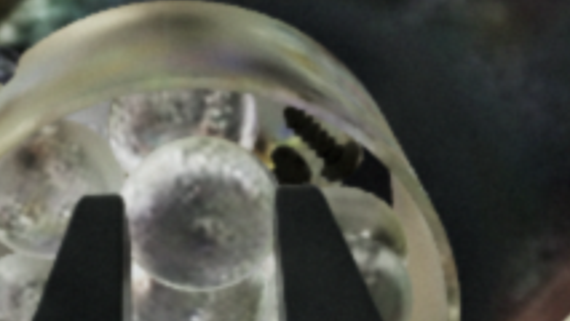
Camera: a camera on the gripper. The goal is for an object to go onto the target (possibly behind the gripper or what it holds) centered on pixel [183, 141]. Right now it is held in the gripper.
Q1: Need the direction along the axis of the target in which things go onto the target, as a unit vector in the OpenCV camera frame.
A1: [-0.05, -0.29, 0.95]

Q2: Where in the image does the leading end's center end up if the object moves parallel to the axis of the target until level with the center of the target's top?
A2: [195, 156]

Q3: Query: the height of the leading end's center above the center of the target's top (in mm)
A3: 11

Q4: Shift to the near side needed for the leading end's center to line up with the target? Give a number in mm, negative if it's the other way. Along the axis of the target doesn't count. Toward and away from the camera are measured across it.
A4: 2

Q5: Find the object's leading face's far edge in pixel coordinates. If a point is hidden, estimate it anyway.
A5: [206, 282]

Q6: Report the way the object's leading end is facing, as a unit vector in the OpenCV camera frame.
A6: [-0.04, -0.28, 0.96]

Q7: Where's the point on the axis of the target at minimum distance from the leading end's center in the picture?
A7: [187, 193]

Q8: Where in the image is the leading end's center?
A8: [200, 209]

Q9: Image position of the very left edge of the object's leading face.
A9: [117, 216]

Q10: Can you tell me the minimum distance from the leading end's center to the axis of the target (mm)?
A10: 2

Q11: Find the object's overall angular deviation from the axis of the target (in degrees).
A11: 1
